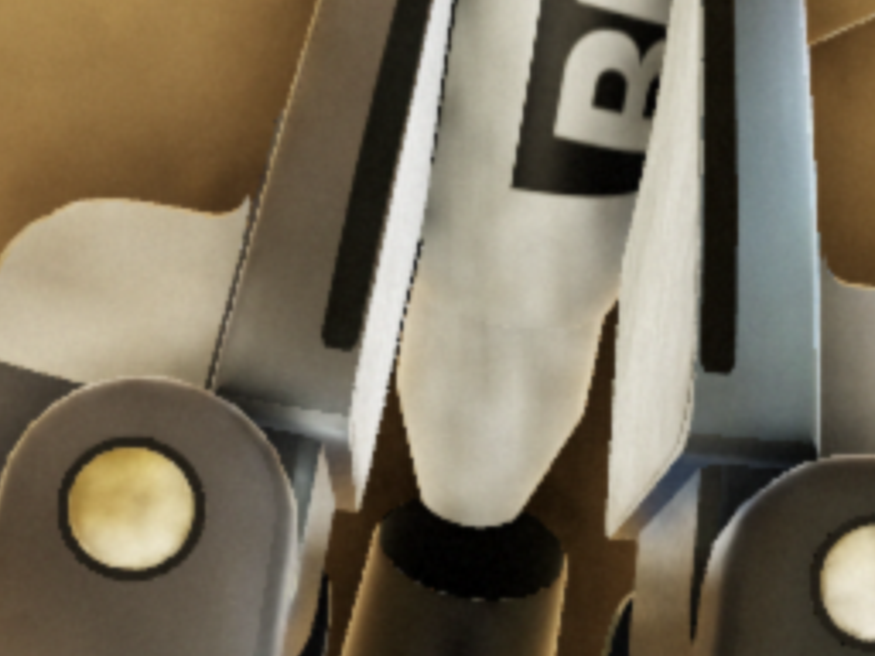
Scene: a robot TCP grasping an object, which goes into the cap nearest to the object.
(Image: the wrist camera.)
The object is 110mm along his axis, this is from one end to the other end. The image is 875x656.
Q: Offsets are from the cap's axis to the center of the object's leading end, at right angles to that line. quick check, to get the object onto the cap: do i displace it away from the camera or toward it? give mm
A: toward the camera, 2.6 mm
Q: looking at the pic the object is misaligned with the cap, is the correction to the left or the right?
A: to the right
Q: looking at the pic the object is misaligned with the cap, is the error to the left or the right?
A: to the left
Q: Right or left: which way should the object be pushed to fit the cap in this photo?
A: It should be pushed to the right.
